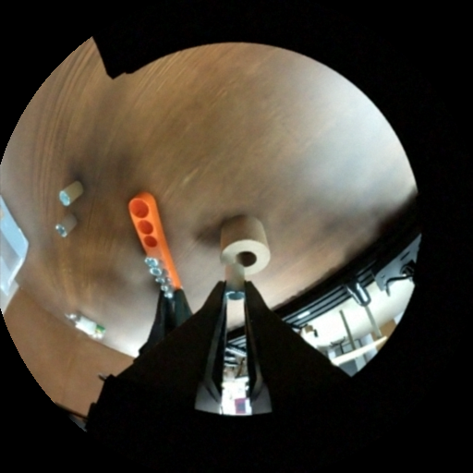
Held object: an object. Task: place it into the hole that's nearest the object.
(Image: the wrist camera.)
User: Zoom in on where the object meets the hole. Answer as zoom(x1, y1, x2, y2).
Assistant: zoom(180, 220, 280, 320)
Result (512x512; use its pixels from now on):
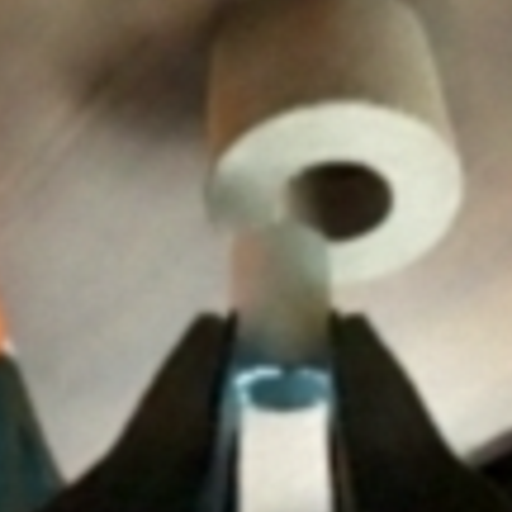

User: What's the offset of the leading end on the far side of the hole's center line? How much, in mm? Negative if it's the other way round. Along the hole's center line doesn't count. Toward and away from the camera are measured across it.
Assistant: -0.5

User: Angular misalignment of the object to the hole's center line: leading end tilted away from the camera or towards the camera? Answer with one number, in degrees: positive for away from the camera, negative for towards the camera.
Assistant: -6.2

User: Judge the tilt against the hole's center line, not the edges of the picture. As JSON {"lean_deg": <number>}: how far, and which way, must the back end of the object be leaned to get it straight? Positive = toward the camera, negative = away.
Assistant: {"lean_deg": 6.2}
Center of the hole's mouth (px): x=335, y=203
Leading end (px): x=279, y=248
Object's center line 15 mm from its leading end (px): x=282, y=351
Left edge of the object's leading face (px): x=230, y=250
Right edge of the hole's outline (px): x=394, y=199
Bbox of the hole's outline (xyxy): [275, 160, 394, 243]
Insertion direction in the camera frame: [-0.03, -0.61, 0.79]
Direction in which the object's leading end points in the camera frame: [-0.03, -0.69, 0.72]
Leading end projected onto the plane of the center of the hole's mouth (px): x=278, y=205
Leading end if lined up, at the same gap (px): x=339, y=246
